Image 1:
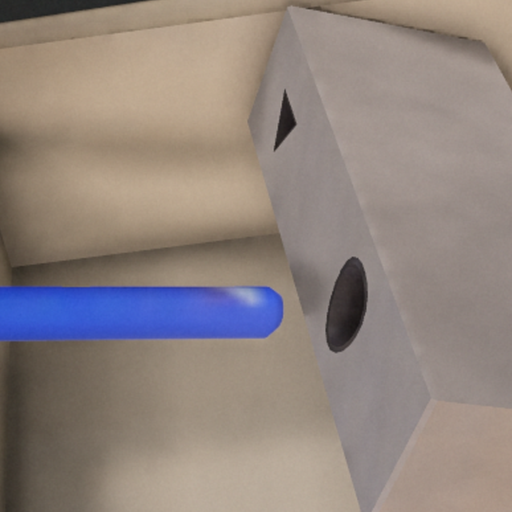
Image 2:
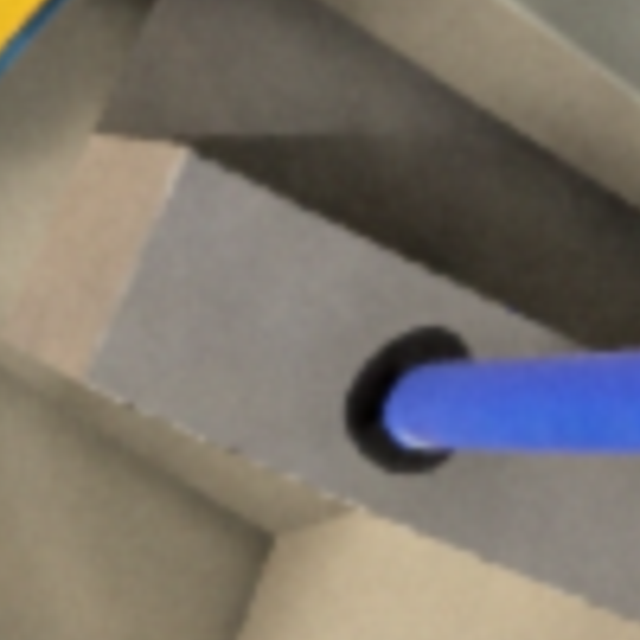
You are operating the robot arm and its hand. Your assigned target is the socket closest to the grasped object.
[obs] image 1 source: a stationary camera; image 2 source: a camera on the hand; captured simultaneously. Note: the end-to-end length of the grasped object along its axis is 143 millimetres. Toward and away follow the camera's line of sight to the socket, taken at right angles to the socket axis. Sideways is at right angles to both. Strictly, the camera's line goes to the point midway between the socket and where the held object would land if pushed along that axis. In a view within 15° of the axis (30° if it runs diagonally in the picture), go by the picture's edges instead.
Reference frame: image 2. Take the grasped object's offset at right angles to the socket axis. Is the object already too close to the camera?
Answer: Yes
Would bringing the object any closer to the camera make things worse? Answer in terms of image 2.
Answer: Yes
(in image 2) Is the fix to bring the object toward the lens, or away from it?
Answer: Away from the lens, 4 mm.
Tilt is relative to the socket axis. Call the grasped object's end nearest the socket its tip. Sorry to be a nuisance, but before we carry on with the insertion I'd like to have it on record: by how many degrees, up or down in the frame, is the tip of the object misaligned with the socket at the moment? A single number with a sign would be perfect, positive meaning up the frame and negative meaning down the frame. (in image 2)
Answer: -7.6°
